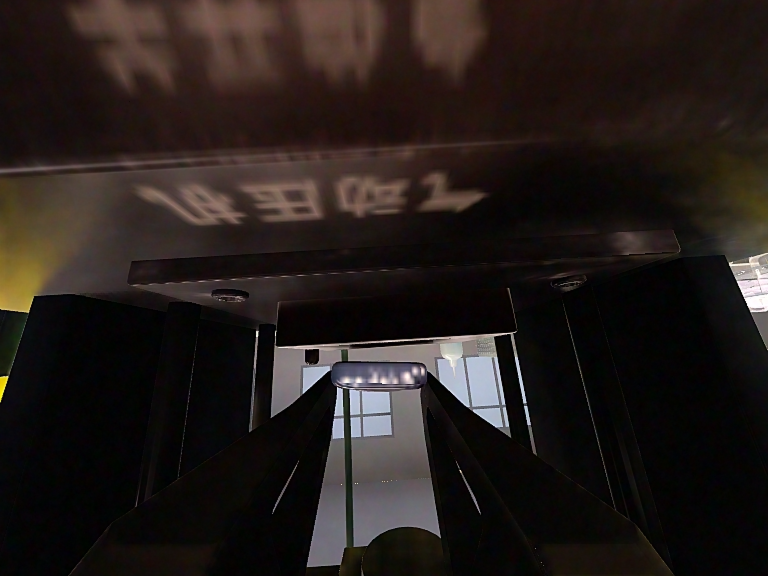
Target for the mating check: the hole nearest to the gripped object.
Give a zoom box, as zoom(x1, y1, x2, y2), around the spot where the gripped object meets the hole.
zoom(240, 230, 550, 540)
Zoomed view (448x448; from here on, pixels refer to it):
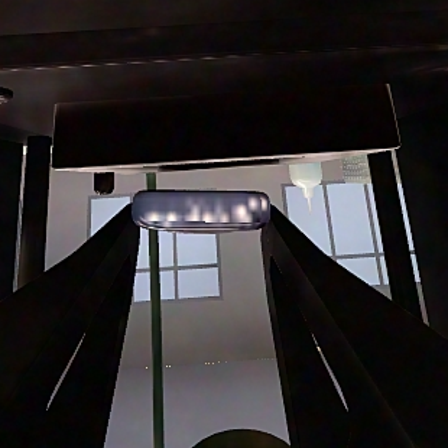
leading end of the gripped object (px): [200, 193]
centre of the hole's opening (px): [222, 165]
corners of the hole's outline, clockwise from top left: [131, 167], [318, 155], [280, 164], [159, 171]
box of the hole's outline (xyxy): [131, 155, 318, 171]
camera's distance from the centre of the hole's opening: 12.0 cm
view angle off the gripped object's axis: 88.0 deg
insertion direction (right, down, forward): [-0.06, -0.96, 0.26]
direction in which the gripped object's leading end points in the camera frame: [0.01, -0.95, 0.33]
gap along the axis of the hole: 8.2 mm
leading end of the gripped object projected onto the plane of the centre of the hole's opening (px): [199, 166]
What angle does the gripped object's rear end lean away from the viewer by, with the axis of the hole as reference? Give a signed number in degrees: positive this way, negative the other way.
-3.9
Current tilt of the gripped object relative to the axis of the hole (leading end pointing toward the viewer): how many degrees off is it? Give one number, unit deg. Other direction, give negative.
-3.9
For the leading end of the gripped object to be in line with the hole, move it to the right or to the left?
right
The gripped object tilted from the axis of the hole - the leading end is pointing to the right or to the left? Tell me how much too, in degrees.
4.0 deg right
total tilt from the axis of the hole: 5.6 deg
